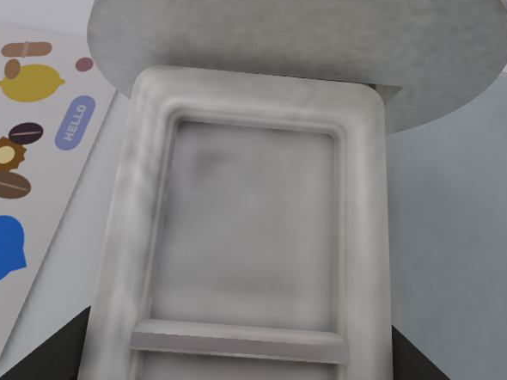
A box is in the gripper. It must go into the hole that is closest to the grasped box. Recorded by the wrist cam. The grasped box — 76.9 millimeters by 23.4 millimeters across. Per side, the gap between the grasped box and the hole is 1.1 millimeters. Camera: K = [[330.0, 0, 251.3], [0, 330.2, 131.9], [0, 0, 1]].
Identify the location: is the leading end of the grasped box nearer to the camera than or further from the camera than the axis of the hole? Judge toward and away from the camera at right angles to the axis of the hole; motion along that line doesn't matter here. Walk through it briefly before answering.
Leading end at [259, 87], hole at [284, 92]
Gap along the axis ≈ 4.2 mm
Pushed straight in, it lands at [260, 76]
Its miss has a component of 15.0 px nearer to the camera
Scale that way ≈ 1.27 px/mm
Offset = 15.0 / 1.27 = 11.8 mm
Answer: nearer
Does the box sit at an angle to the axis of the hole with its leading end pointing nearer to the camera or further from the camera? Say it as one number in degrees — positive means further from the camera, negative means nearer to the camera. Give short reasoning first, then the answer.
If it were straight, the box would be seen about 64° from end-on
It's seen about 66° from end-on
Its tail end leans 66 - 64 = 2° further from the camera, so its leading end points nearer to the camera
Answer: -2
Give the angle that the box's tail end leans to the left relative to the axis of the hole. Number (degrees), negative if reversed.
0
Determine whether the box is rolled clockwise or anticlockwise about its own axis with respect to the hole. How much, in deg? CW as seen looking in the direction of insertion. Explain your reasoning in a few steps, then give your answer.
Across its leading end, its midline runs from [156, 77] to [361, 96]
Matched to the hole, that would run from [156, 77] to [361, 96]
So it's rolled about 0°
Answer: 0 degrees
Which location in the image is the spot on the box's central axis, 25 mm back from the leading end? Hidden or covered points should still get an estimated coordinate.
[254, 159]
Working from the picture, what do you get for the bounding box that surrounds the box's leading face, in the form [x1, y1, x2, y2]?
[147, 61, 374, 108]
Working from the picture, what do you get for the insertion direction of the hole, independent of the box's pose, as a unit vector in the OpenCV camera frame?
[0.07, -0.95, 0.32]
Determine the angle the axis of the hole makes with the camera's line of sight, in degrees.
64 degrees
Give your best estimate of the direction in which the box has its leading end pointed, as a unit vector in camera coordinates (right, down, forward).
[0.08, -0.96, 0.27]
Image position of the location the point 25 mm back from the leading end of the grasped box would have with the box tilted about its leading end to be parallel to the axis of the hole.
[254, 158]
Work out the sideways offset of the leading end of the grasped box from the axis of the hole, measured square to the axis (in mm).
14.9 mm
